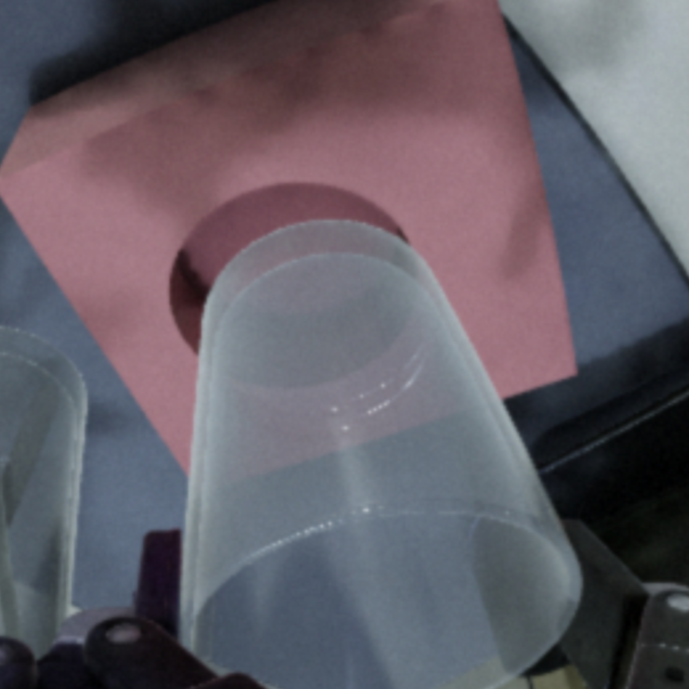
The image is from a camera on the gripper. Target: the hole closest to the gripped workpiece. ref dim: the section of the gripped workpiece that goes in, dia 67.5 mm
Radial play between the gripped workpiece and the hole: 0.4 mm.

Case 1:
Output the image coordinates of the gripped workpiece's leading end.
x=322, y=321
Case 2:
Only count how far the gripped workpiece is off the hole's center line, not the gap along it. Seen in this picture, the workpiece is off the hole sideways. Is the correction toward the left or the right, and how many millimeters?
Toward the left, 6 mm
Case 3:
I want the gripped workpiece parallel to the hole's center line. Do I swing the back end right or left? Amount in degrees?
1° left
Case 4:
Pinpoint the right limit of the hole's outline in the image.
x=417, y=274
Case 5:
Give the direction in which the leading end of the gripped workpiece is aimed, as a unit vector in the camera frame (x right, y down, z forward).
[-0.02, -0.67, 0.74]
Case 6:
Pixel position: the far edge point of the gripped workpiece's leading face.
x=335, y=407
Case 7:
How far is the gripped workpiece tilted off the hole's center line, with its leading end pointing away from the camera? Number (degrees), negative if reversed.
0
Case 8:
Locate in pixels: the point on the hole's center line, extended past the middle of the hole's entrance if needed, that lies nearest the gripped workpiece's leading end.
x=297, y=312
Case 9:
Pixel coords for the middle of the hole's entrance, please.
x=294, y=294
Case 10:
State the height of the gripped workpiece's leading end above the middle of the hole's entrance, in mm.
9
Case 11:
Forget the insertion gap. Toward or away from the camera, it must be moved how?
Toward the camera
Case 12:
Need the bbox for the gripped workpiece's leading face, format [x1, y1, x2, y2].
[204, 217, 437, 409]
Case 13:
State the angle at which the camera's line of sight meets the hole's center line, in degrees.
35
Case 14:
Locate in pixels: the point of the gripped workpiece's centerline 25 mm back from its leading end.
x=335, y=381
